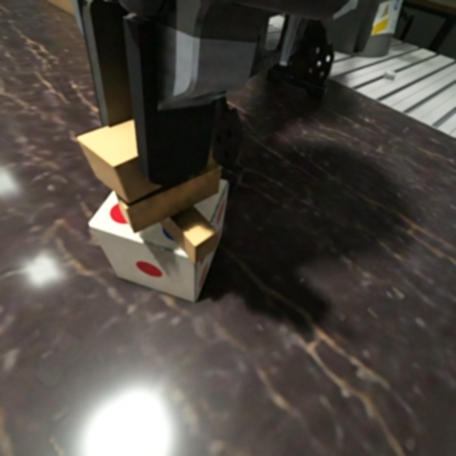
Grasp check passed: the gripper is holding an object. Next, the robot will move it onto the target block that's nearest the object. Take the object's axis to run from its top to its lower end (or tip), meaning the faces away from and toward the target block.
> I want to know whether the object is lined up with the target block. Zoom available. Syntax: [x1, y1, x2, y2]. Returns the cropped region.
[20, 110, 230, 320]
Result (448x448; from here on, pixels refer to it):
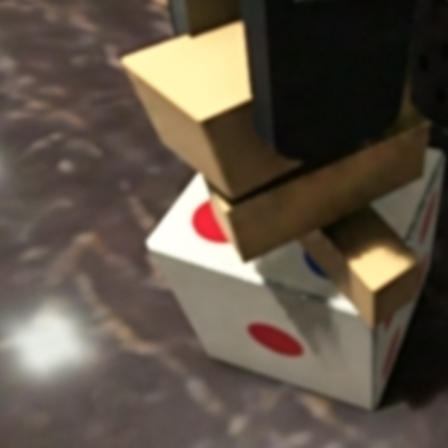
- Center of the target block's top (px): (321, 140)
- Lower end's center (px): (293, 123)
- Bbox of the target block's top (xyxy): [190, 86, 434, 211]
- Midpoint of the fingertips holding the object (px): (290, 100)
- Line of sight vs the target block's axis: 49 degrees
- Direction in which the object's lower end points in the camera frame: [-0.05, 0.59, 0.80]
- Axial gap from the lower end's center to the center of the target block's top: 5.8 mm
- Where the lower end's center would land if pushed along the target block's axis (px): (297, 149)
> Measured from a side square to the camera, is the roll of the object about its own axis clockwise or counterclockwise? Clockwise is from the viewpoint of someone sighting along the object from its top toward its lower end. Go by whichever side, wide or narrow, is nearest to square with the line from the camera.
Counterclockwise
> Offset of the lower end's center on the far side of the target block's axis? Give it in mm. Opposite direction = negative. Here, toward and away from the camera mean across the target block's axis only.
-2.0
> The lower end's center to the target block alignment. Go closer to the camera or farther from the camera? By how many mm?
2.0 mm farther
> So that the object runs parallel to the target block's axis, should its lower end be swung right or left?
Left
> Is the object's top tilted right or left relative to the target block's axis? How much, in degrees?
3 degrees left
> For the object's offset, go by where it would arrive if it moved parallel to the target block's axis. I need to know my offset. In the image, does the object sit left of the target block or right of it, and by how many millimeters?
Left of it, 4.4 mm
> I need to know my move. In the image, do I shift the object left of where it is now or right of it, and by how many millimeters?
Right of it, 4.4 mm
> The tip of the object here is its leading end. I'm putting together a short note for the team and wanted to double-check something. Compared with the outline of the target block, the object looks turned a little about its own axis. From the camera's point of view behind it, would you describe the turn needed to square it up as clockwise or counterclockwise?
Clockwise
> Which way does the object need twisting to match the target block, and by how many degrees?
Clockwise, 4°
